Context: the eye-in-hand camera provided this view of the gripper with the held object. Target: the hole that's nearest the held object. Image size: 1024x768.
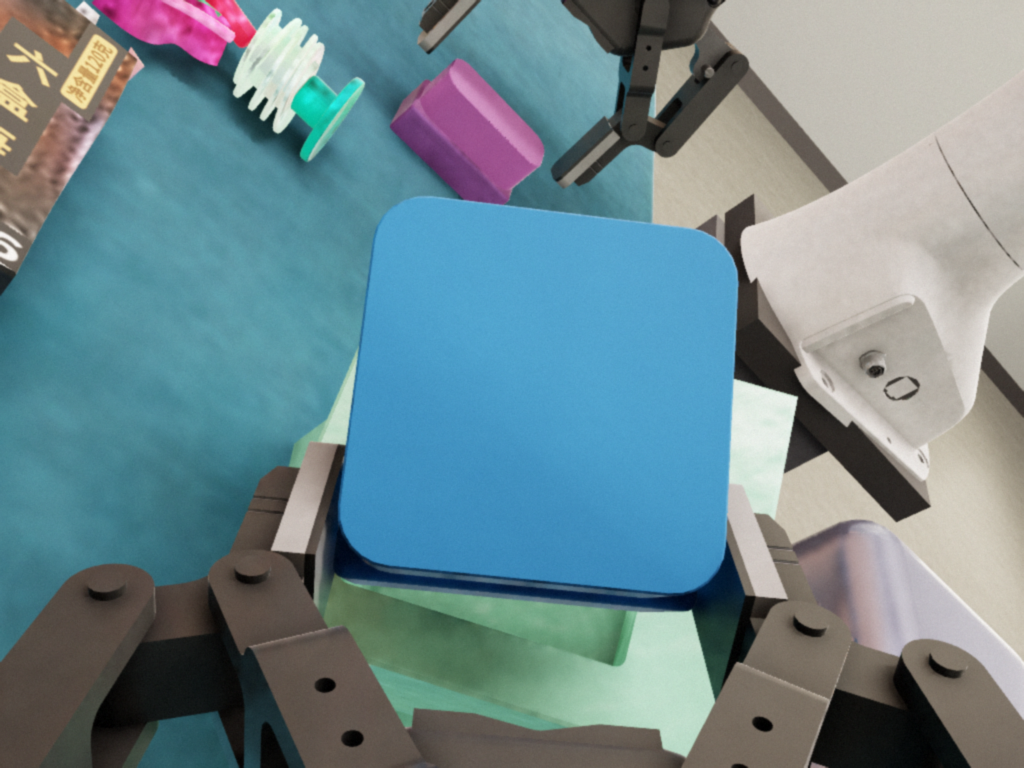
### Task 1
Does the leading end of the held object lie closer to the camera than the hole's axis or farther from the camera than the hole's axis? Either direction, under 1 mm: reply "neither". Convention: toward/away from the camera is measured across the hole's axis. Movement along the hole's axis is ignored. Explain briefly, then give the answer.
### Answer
Leading end at [514, 447], hole at [520, 490]
Gap along the axis ≈ 23.1 mm
Pushed straight in, it lands at [509, 486]
Its miss has a component of 2.5 px farther from the camera
Scale that way ≈ 3.89 px/mm
Offset = 2.5 / 3.89 = 0.6 mm
Final answer: neither
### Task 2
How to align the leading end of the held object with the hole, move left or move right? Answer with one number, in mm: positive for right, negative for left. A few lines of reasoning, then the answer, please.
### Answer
Leading end at [514, 447], hole at [520, 490]
Gap along the axis ≈ 23.1 mm
Pushed straight in, it lands at [509, 486]
Its miss has a component of 11.7 px left
Scale that way ≈ 4.18 px/mm
Offset = 11.7 / 4.18 = 2.8 mm
Final answer: 2.8
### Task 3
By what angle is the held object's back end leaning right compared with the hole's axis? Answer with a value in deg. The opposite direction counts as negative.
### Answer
4
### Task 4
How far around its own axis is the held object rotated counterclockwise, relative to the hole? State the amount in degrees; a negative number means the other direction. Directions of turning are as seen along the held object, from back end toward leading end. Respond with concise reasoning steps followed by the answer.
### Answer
Across its leading end, its midline runs from [365, 431] to [660, 462]
Matched to the hole, that would run from [372, 400] to [655, 493]
So it's rolled about 12° counterclockwise
Final answer: 12
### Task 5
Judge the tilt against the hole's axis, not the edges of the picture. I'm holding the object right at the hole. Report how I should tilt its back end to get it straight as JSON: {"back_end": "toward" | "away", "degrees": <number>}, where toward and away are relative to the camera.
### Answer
{"back_end": "away", "degrees": 15}
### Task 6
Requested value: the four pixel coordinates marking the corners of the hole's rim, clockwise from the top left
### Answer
[432, 337], [686, 409], [623, 669], [337, 580]
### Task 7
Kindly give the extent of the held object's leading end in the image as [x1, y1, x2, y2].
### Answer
[345, 288, 669, 613]
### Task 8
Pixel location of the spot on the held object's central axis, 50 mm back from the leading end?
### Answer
[539, 401]
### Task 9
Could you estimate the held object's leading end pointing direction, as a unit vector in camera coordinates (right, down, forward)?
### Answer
[-0.09, 0.22, 0.97]
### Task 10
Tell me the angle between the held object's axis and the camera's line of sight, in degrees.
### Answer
10 deg
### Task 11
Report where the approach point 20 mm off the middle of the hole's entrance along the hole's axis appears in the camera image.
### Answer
[525, 457]
